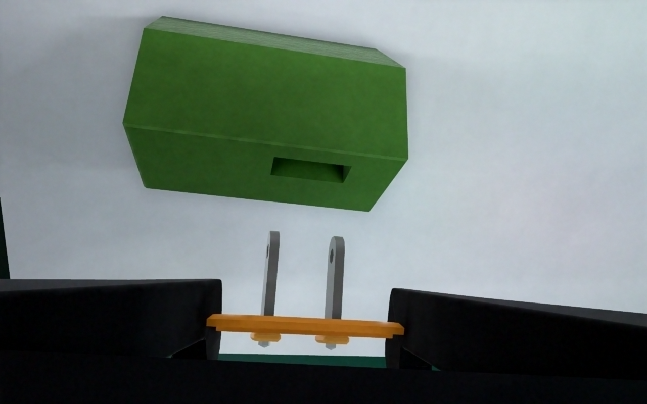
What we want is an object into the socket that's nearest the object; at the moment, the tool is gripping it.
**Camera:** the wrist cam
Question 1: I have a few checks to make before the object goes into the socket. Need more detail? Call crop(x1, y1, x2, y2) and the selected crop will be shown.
crop(80, 10, 420, 350)
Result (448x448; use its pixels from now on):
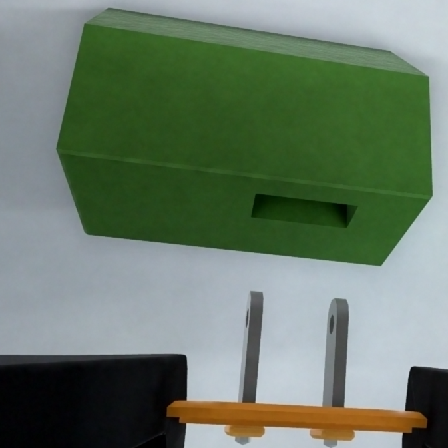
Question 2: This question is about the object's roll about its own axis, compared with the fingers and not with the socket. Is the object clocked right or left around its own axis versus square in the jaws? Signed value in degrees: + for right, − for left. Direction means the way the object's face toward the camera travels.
10.1
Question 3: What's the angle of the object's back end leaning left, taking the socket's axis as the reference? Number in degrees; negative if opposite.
-0.5
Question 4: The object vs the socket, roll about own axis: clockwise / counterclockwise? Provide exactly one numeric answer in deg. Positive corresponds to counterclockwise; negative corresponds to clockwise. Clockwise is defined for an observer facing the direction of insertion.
-2.5
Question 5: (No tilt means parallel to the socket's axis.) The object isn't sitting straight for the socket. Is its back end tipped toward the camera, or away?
Away
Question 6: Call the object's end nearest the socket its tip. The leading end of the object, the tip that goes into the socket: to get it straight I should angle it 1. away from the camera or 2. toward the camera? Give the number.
1
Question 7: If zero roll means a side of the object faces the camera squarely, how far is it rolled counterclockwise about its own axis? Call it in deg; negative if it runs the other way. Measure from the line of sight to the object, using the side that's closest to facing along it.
-10.3
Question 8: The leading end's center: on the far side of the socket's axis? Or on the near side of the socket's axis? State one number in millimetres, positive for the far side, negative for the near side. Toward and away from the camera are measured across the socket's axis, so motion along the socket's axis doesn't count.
-10.3
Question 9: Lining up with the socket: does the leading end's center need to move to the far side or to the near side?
far side
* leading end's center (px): (297, 295)
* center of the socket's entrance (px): (303, 211)
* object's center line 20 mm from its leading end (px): (291, 438)
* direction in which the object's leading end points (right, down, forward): [0.04, -0.97, 0.25]
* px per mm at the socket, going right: 5.9
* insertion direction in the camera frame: [0.04, -0.92, 0.39]
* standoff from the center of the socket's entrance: 18.7 mm
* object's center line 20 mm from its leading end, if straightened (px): (289, 437)
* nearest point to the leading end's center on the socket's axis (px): (297, 317)
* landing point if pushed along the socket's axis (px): (303, 182)
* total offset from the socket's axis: 10.3 mm
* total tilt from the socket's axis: 8.2°
